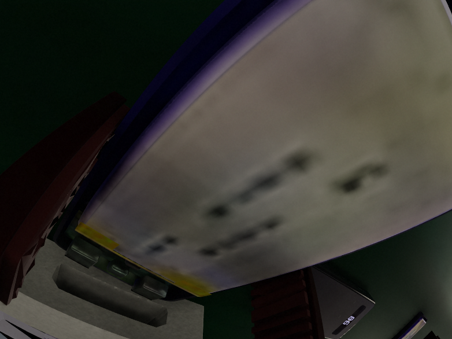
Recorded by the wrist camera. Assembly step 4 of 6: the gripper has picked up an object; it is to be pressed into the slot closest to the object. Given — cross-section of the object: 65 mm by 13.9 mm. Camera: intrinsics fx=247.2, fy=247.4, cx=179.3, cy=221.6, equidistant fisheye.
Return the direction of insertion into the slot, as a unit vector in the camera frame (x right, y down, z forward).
[-0.50, 0.63, 0.59]

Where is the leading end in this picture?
(114, 269)

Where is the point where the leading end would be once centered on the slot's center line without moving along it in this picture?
(123, 282)

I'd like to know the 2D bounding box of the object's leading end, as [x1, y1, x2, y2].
[54, 228, 165, 304]

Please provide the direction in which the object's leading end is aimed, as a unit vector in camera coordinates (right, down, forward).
[-0.60, 0.36, 0.72]

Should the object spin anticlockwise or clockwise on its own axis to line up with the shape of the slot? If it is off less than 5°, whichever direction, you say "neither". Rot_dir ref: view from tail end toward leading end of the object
neither

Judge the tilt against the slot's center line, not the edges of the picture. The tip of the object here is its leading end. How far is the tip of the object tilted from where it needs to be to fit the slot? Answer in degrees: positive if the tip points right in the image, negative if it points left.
-13°

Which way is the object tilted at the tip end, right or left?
Left

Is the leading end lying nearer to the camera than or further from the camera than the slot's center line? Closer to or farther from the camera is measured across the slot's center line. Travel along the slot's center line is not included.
further

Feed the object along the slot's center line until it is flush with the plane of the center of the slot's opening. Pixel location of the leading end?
(103, 286)

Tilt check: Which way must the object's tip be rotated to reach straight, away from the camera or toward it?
The tip must be rotated 13° toward the camera.

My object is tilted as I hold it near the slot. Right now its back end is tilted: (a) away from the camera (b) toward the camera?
b

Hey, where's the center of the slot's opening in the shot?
(111, 297)

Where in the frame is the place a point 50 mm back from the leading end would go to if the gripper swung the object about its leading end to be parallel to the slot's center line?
(161, 195)

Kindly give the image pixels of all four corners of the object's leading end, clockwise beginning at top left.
(65, 228), (165, 284), (160, 304), (54, 249)

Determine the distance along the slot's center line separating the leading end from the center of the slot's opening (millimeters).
18.4 mm

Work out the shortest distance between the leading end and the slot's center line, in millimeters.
7.6 mm
